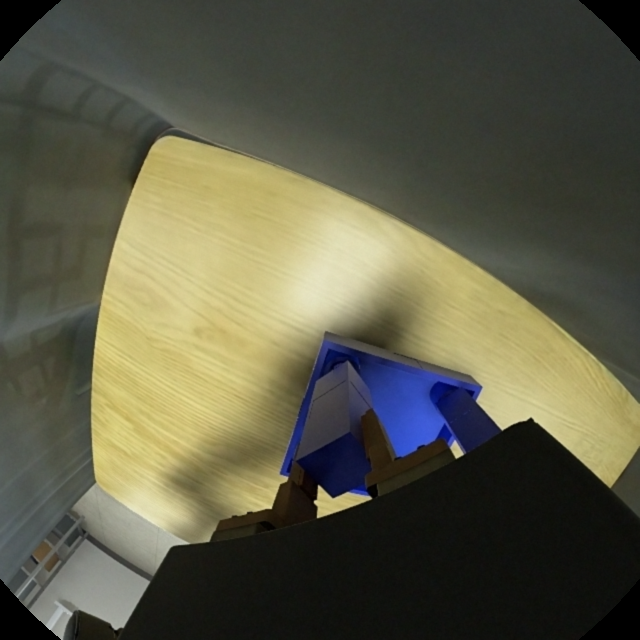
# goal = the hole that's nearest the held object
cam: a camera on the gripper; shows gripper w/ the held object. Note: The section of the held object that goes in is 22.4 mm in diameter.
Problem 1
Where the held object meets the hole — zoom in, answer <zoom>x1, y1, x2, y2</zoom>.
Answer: <zoom>290, 320, 390, 420</zoom>
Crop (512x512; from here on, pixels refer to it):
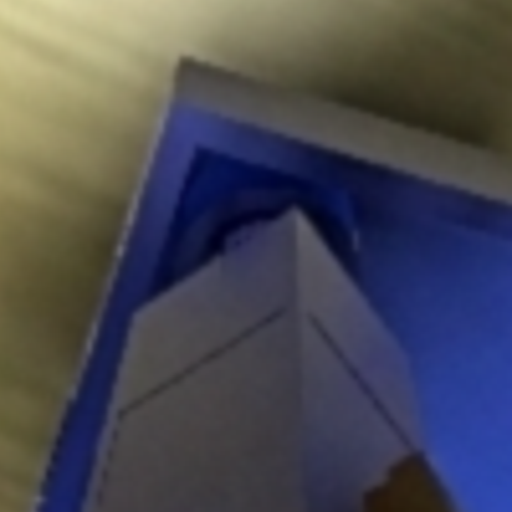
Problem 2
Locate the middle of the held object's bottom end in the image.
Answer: (271, 277)
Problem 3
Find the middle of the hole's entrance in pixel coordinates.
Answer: (267, 276)
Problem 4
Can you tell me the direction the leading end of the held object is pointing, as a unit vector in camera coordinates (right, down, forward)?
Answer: [0.08, -0.17, 0.98]
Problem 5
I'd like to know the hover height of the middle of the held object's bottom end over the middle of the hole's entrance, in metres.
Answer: 0.0047 m
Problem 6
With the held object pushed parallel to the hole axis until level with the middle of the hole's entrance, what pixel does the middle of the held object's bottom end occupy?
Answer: (271, 266)
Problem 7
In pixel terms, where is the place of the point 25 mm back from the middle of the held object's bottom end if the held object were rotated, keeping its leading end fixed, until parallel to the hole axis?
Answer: (272, 341)
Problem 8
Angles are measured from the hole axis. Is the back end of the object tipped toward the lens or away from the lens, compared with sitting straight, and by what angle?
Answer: Toward the lens, 2.1°
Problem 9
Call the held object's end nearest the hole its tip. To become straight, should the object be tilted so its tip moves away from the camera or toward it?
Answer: It should be tilted so its tip moves toward the camera.
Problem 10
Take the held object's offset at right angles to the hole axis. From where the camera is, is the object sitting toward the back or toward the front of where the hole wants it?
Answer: front
